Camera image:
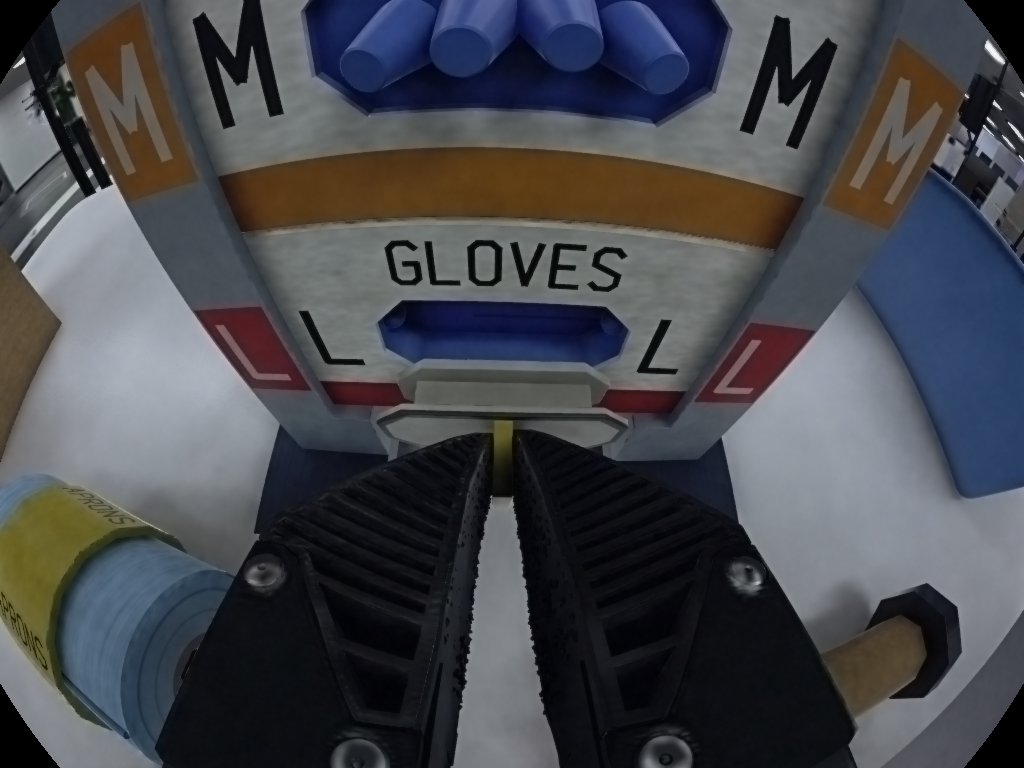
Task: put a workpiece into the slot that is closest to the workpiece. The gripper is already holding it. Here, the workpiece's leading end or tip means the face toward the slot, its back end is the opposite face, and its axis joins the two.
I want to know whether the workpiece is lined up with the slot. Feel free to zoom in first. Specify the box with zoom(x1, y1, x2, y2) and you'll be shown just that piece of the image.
zoom(310, 200, 730, 620)
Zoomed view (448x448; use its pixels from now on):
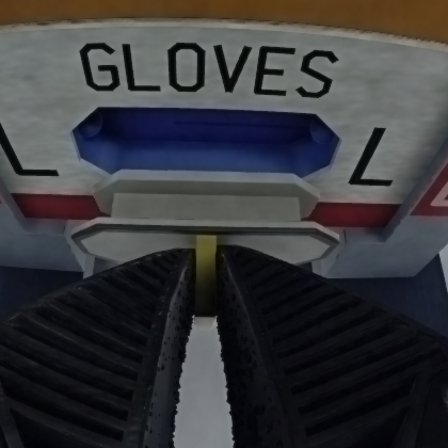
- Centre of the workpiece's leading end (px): (206, 196)

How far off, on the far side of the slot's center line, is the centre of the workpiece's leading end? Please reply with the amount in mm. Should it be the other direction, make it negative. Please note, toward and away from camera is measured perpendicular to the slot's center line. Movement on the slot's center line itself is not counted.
9.9

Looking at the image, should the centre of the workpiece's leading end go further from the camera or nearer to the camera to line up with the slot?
Nearer
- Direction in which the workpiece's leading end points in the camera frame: [0.01, -0.91, 0.42]
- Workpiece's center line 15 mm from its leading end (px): (205, 259)
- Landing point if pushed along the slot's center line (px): (206, 177)
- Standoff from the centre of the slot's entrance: 5.2 mm
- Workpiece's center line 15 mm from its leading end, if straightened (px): (205, 256)

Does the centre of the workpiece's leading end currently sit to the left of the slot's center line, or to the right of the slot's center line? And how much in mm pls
0.5 mm right

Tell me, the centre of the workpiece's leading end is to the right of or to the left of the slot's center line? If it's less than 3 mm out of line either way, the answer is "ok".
ok

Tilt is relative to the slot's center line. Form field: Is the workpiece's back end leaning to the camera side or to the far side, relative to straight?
The back end leans 8° to the far side.

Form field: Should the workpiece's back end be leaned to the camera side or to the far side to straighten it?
The back end should be leaned 8° to the camera side.

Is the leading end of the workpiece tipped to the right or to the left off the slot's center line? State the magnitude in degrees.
0°
